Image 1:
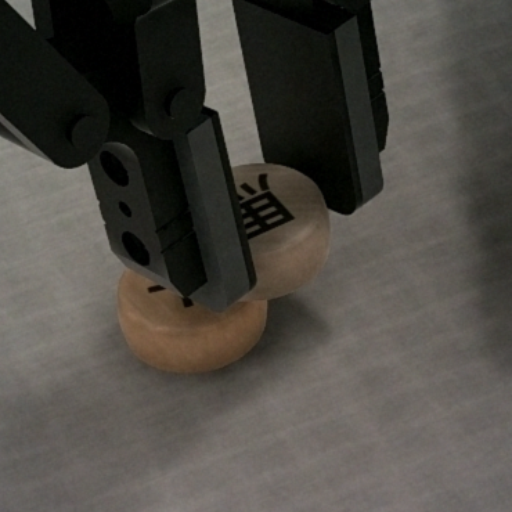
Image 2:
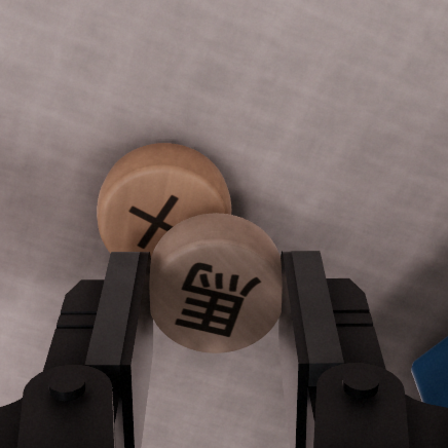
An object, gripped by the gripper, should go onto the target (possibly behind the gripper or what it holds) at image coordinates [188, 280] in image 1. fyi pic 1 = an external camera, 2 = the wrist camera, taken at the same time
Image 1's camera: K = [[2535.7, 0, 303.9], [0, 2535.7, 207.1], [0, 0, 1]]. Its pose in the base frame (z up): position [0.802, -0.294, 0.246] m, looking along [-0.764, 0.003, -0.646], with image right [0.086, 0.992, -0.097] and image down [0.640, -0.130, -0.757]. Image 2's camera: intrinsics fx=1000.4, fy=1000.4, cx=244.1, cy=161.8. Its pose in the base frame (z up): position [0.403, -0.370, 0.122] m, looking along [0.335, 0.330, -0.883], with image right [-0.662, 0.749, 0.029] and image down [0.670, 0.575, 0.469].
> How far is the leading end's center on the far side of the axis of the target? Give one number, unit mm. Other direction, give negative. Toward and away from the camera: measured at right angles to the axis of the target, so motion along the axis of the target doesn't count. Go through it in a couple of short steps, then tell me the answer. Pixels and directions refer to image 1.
Image 1: leading end at (258,255), target at (188,280)
Image 2: leading end at (215,267), target at (163,225)
Let g be the gap along the axis, d the offset away from image 1's camera, and s the offset to the right in image 1
s ≈ 12.2 mm
In image 1 it looks 2.2 mm out along the axis: 0.75 g + 0.66 d - 0.01 s = 2.2
In image 2 it looks 7.1 mm out along the axis: 0.52 g - 0.71 d + 0.46 s = 7.1
Solving: g = 3.0 mm, d = 0.1 mm
=> 0.1
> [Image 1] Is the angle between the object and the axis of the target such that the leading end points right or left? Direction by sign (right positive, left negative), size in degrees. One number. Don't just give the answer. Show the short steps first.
Leading end at (258,255)
10 mm back along its center line: (250,209)
If it were straight, that would be at (251,209)
The difference has a component of 0.8 px left
At about 6.07 px/mm, that's 0.8 / 6.07 = 0.1 mm
Its tail end leans asin(0.1 / 10) = 1° that way, so its leading end points right
=> 1
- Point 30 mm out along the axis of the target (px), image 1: (164,142)
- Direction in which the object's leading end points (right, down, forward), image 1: [0.11, 0.76, 0.64]
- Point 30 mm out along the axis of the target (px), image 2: (155,324)
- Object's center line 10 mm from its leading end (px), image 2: (215,298)
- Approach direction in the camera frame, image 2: [-0.03, -0.47, 0.88]
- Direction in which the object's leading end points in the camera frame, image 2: [-0.03, -0.46, 0.89]
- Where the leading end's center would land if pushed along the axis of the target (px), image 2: (215,258)
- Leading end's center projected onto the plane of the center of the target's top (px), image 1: (260,268)
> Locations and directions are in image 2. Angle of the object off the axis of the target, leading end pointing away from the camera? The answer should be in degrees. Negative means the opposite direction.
1
